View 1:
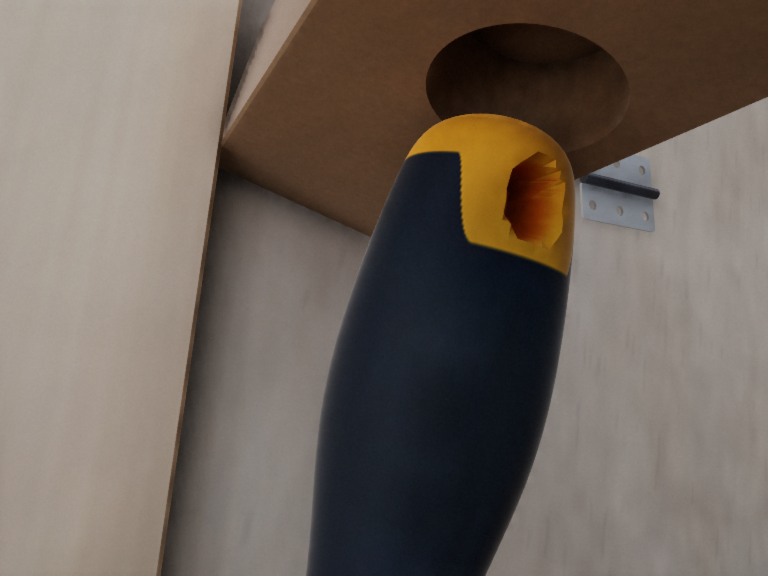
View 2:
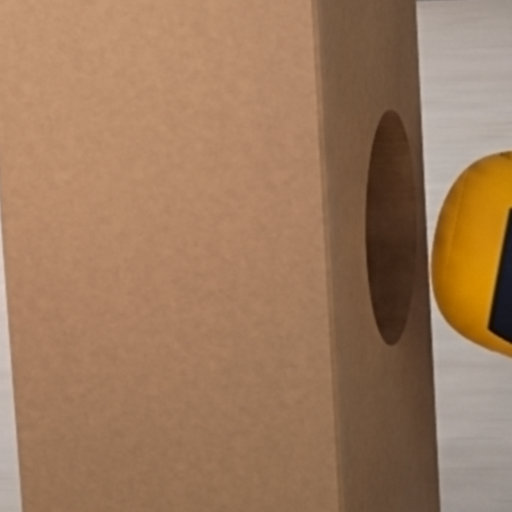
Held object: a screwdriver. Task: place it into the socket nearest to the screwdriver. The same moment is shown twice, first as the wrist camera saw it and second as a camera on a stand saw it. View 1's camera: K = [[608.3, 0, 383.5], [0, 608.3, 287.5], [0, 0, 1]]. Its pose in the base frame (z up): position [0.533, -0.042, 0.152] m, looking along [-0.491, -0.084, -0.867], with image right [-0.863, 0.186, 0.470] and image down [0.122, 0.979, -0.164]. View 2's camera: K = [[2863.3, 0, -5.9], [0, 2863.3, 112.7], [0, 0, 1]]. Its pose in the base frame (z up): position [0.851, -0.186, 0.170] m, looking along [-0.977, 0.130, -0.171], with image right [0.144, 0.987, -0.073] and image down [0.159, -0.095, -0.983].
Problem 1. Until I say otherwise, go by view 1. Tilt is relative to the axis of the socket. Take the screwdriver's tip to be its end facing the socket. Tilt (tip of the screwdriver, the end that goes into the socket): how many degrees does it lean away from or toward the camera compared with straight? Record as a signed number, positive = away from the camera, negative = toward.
-14°
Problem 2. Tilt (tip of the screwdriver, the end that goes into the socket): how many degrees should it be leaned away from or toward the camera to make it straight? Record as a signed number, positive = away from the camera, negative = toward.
14°
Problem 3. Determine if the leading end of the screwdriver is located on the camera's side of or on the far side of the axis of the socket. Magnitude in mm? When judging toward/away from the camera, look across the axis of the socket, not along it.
0.8 mm to the camera's side
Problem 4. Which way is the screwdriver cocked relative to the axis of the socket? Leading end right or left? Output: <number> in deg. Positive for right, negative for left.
1
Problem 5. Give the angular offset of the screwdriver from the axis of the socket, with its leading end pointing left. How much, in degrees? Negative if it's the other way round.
-1
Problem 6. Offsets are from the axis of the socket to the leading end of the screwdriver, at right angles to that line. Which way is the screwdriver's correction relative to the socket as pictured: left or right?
Right
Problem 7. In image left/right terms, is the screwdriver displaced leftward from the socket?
Yes
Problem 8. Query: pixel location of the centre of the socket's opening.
(522, 98)
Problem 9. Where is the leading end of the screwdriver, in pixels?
(500, 126)
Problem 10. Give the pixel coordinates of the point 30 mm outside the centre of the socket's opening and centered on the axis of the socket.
(487, 260)
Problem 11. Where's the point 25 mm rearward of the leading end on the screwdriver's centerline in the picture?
(464, 273)
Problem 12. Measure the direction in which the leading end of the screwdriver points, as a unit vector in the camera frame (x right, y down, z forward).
[0.25, -0.97, 0.07]
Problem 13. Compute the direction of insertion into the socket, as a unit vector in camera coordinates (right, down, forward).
[0.25, -0.92, 0.31]
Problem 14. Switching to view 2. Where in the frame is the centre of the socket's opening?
(391, 227)
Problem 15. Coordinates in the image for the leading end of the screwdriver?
(434, 236)
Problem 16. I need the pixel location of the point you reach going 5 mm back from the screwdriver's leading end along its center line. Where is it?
(469, 242)
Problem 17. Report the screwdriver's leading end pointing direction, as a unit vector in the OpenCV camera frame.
[-0.96, -0.18, 0.21]
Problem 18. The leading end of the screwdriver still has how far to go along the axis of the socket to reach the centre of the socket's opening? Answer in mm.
6.7 mm
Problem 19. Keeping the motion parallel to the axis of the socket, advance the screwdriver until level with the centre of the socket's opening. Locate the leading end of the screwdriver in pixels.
(388, 235)
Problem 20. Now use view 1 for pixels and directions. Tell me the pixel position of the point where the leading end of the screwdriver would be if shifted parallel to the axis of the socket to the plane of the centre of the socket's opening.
(508, 93)
